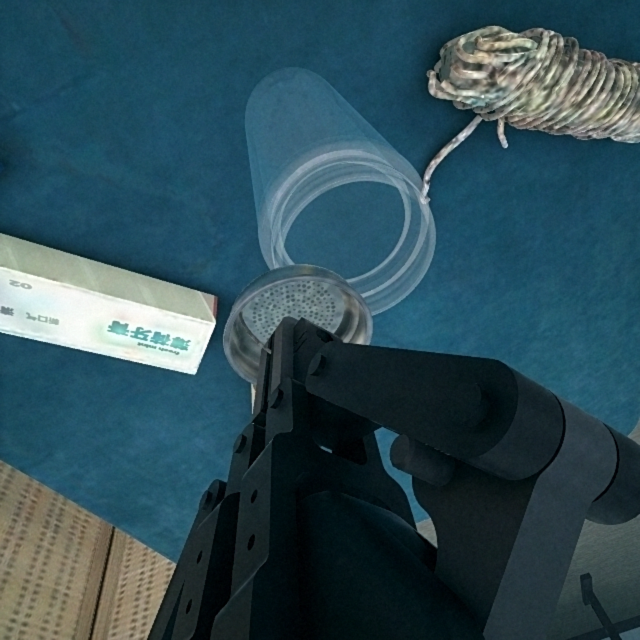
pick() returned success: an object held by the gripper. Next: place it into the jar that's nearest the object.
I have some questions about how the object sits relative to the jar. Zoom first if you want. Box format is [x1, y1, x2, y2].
[60, 100, 450, 490]
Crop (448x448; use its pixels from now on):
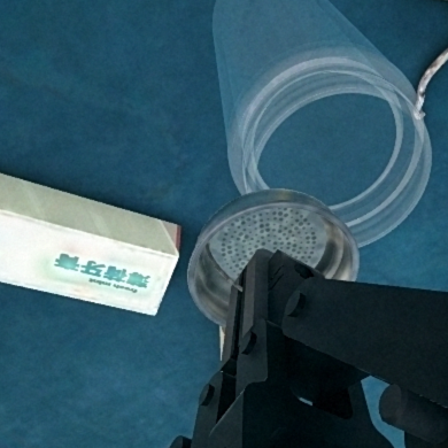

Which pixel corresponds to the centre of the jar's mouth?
(341, 179)

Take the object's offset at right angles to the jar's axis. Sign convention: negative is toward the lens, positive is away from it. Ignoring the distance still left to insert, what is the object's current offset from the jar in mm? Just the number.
13.3

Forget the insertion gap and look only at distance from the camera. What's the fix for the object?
Move it toward the camera.

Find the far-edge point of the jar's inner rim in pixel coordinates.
(358, 243)

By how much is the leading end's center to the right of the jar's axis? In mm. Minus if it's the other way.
-28.2

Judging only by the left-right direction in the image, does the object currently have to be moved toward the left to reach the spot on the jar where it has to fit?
No

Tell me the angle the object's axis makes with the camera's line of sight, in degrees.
38

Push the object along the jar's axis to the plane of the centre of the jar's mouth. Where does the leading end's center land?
(268, 239)

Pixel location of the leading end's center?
(269, 245)

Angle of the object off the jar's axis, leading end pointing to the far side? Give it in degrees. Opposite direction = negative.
-1
